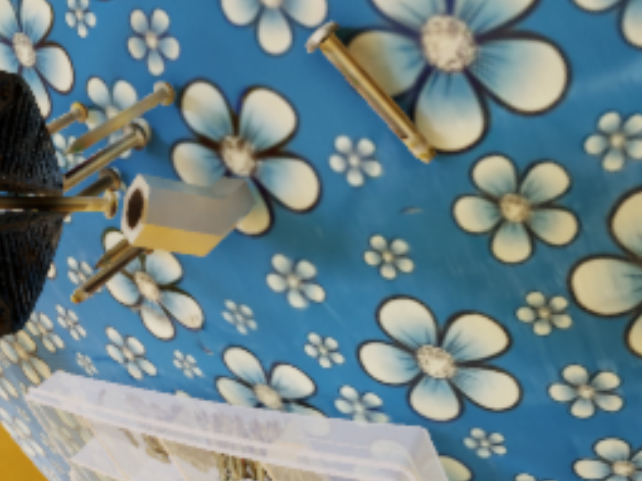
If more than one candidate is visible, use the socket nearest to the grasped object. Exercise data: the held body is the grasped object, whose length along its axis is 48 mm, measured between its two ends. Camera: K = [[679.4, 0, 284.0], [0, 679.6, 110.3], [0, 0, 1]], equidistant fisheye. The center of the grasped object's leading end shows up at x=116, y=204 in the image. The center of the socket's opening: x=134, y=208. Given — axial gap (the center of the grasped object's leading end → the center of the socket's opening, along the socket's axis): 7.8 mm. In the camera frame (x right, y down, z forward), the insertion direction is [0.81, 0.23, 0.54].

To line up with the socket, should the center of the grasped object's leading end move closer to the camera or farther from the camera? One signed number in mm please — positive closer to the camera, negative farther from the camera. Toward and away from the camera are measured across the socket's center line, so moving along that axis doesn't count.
-3.1
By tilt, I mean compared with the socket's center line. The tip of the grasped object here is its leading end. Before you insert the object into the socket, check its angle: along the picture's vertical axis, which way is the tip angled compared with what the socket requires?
Up
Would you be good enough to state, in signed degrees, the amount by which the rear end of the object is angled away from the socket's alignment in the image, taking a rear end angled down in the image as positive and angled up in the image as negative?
+9°
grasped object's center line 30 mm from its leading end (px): x=23, y=202
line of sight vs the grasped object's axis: 70°
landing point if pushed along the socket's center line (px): x=138, y=208
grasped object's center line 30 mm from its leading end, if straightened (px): x=25, y=186
